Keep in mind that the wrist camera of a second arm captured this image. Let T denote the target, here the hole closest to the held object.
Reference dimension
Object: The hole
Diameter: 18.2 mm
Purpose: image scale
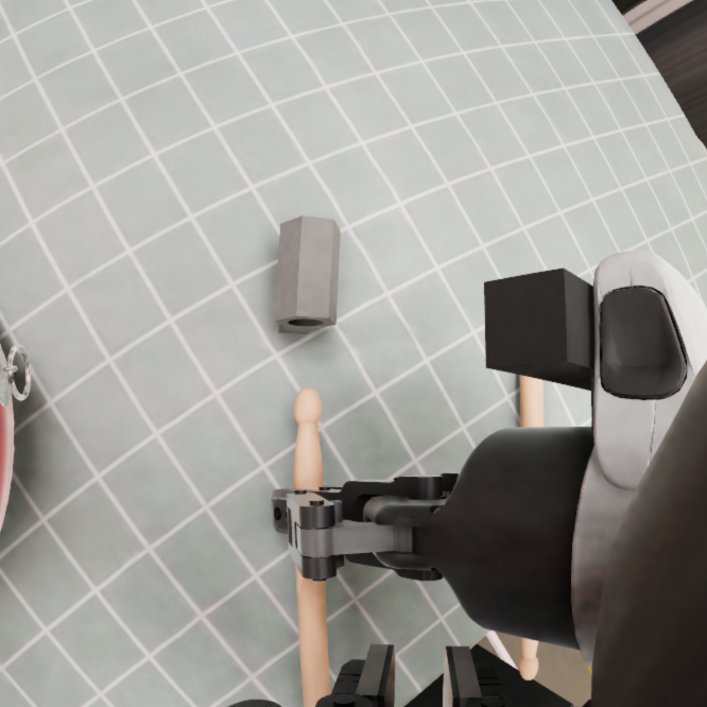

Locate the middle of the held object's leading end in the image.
(307, 388)

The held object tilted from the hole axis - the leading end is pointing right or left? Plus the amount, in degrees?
left, 1°

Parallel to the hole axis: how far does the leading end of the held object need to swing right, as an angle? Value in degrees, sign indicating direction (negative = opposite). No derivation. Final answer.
+1

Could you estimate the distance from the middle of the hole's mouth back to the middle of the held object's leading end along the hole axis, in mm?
33.8 mm

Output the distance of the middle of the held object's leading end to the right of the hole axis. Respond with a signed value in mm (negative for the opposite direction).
+2.2

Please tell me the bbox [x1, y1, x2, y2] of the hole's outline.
[287, 318, 323, 326]

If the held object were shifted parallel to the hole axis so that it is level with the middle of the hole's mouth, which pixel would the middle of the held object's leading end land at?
(310, 322)

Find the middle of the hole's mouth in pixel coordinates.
(305, 322)

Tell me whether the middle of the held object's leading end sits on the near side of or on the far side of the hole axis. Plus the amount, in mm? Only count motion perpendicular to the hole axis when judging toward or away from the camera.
Unclear from this view: probably between 6.0 mm to the near side and 5.0 mm to the far side. I'd look again from closer, or from another side.
